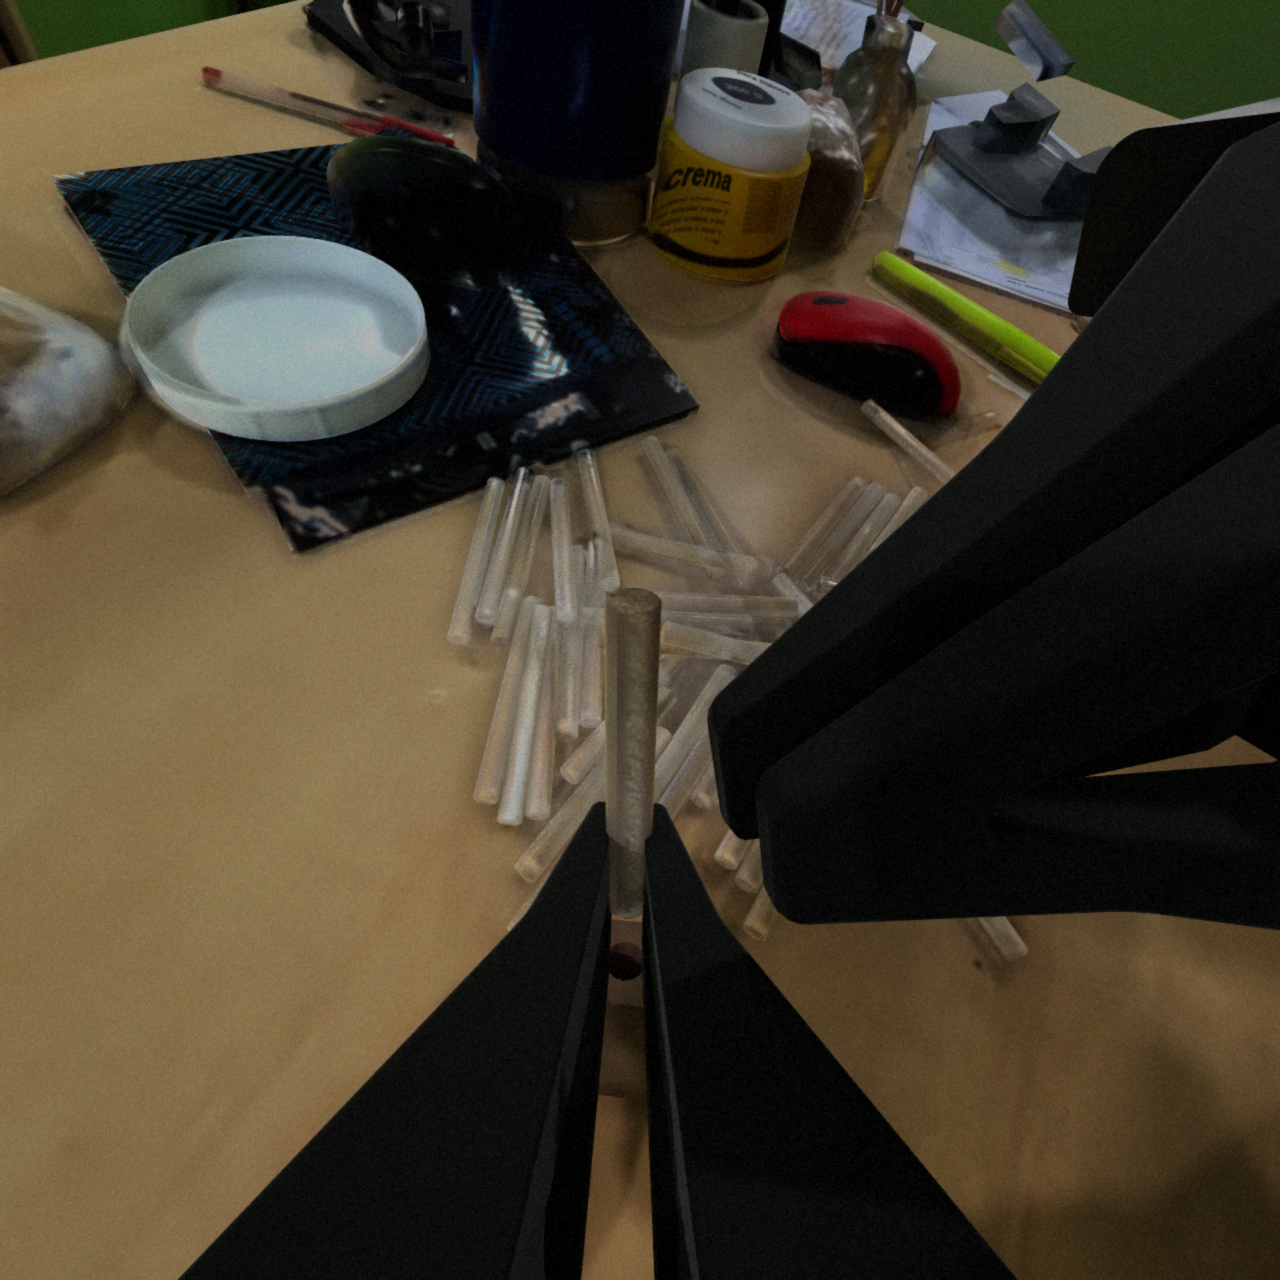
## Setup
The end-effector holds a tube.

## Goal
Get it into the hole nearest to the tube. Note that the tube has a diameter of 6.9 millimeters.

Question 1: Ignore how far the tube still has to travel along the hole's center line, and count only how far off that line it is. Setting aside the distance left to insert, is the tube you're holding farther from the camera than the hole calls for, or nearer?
Nearer
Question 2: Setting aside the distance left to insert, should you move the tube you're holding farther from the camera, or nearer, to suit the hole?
Farther
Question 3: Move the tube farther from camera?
Yes
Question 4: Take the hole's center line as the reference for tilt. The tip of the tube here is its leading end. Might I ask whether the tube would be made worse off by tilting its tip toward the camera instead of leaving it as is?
Yes
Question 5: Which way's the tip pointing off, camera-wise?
Toward the camera.
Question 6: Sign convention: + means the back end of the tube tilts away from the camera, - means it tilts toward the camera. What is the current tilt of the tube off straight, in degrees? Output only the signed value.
+3.6
